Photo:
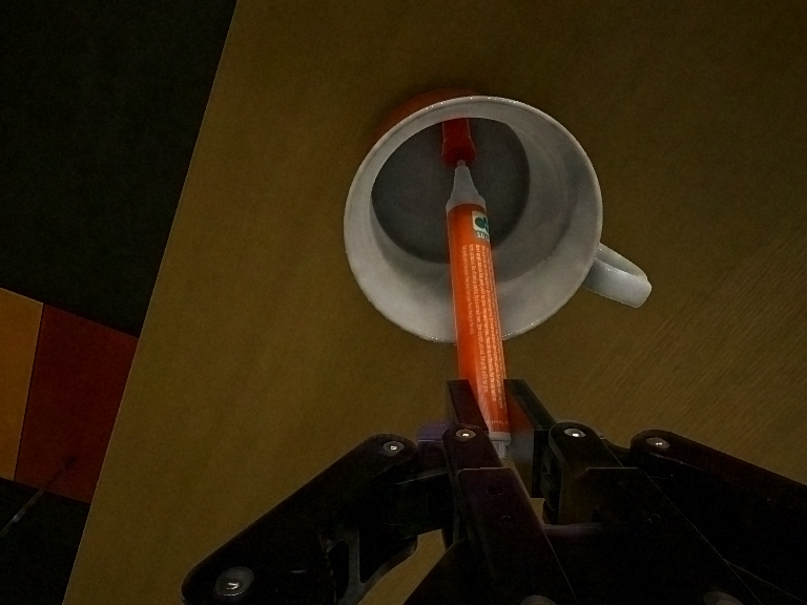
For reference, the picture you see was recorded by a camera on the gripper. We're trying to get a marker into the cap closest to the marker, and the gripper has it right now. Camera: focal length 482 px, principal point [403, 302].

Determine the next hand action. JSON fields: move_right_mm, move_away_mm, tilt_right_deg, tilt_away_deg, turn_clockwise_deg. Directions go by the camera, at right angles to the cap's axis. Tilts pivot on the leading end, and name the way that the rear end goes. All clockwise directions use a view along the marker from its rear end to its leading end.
{"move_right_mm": -0.7, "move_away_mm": 1.9, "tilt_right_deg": 0, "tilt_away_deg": 4, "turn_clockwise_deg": 0}
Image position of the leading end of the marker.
[461, 161]
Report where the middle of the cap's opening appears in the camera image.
[458, 156]
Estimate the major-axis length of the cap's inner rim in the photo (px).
28
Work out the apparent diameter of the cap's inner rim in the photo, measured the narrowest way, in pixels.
19
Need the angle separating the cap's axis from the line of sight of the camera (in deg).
49.7
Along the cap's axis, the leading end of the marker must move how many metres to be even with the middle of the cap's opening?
0.0044 m
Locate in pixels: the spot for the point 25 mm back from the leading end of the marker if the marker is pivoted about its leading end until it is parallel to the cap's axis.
[466, 207]
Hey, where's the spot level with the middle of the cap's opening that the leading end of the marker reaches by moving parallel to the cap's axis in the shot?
[460, 153]
